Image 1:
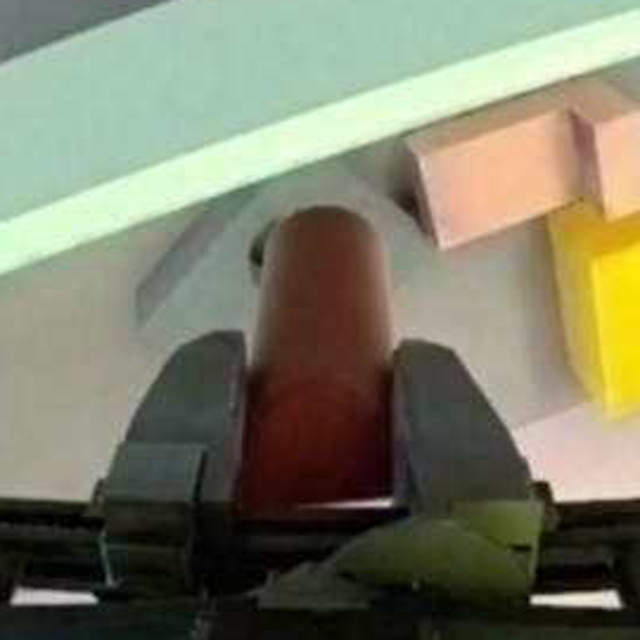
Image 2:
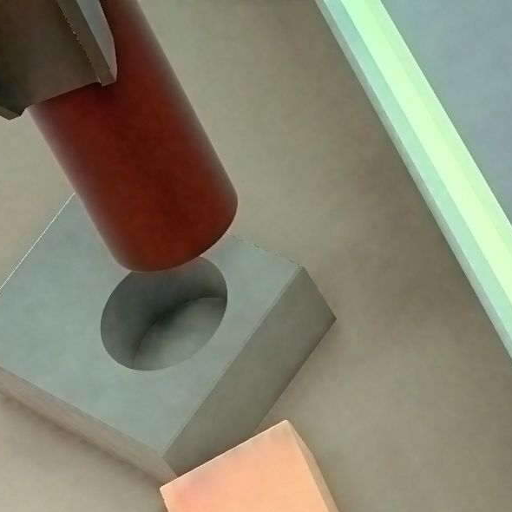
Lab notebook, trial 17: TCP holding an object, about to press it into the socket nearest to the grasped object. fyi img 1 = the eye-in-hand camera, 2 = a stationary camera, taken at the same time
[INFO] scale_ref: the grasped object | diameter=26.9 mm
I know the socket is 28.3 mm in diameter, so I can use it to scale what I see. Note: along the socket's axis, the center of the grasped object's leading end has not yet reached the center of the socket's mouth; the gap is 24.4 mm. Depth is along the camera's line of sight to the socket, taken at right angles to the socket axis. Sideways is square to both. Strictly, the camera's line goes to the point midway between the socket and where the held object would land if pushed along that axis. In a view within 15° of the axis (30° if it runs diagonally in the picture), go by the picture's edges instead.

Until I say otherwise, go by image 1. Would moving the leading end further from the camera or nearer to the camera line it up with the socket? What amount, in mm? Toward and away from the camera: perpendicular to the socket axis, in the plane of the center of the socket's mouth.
Further, 12.3 mm

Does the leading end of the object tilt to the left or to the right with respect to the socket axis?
Right

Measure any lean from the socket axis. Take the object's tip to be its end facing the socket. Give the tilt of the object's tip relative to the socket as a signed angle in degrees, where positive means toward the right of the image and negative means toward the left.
+12.1°
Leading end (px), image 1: [325, 258]
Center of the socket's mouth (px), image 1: [304, 258]
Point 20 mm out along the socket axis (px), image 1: [320, 299]
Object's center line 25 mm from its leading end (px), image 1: [323, 320]
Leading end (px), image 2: [174, 225]
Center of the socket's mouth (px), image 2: [163, 311]
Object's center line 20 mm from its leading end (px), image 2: [131, 147]
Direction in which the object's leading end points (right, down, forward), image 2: [0.42, 0.66, 0.63]
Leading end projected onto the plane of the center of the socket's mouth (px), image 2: [222, 293]
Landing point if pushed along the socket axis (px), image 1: [304, 211]

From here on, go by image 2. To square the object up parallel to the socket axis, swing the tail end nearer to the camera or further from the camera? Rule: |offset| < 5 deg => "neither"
Nearer
